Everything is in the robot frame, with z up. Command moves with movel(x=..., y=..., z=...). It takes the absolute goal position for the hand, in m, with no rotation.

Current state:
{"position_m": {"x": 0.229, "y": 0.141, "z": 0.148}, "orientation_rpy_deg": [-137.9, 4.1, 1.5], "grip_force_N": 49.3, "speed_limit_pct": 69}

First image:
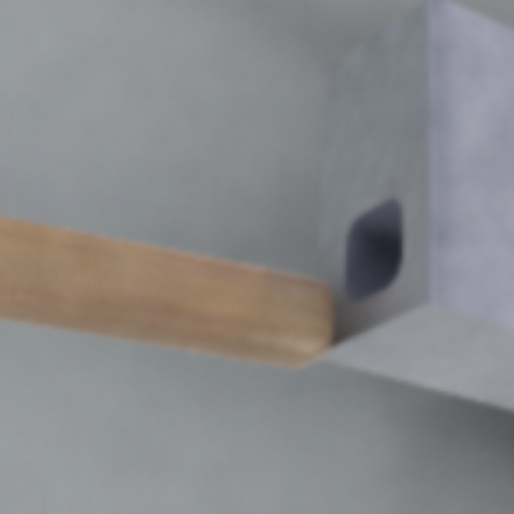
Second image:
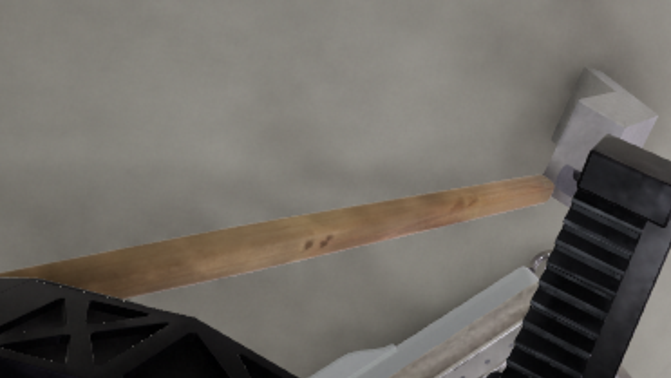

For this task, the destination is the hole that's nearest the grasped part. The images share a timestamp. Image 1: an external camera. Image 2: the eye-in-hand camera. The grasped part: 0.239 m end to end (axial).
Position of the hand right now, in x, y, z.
{"x": 0.229, "y": 0.141, "z": 0.148}
